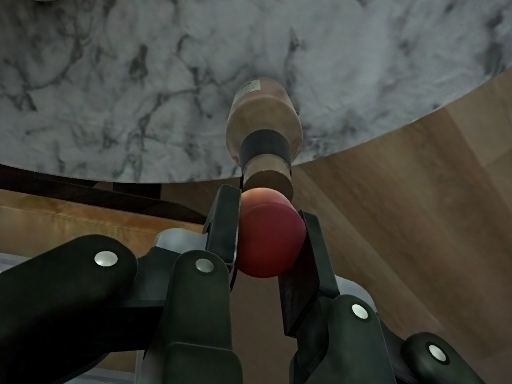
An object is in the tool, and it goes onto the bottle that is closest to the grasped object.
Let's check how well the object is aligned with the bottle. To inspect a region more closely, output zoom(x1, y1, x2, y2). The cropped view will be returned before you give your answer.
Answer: zoom(180, 160, 340, 320)
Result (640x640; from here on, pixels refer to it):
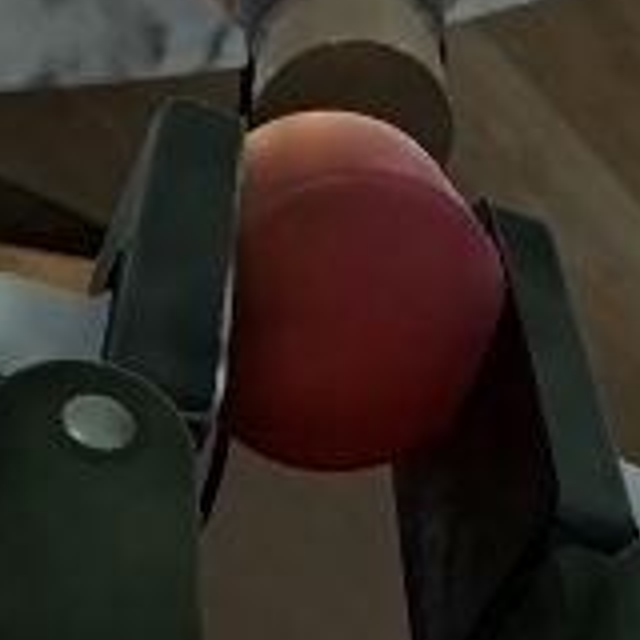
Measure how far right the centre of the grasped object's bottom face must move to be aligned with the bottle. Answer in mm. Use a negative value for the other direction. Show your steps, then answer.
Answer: Leading end at (319, 245), bottle at (352, 133)
Gap along the axis ≈ 22.4 mm
Pushed straight on, it lands at (316, 133)
Its miss has a component of 36.1 px left
Scale that way ≈ 9.64 px/mm
Offset = 36.1 / 9.64 = 3.7 mm
Final answer: 3.7
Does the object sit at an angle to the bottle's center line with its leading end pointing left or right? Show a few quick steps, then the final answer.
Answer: Leading end at (319, 245)
10 mm back along its center line: (335, 287)
If it were straight, that would be at (320, 308)
The difference has a component of 15.7 px right
At about 12.2 px/mm, that's 15.7 / 12.2 = 1.3 mm
Its back end leans asin(1.3 / 10) = 7° that way, so its leading end points left
Final answer: Left
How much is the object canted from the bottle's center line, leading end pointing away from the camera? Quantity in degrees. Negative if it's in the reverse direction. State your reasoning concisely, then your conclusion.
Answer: Leading end at (319, 245)
10 mm back along its center line: (335, 287)
If it were straight, that would be at (320, 308)
The difference has a component of 18.3 px toward the camera
At about 10.27 px/mm, that's 18.3 / 10.27 = 1.8 mm
Its back end leans asin(1.8 / 10) = 10° that way, so its leading end points away from the camera
Final answer: 10
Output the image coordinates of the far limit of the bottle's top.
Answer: (356, 223)
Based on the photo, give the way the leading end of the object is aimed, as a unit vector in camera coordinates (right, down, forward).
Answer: [-0.12, -0.26, 0.96]
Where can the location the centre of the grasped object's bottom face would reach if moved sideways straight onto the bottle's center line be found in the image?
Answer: (361, 245)
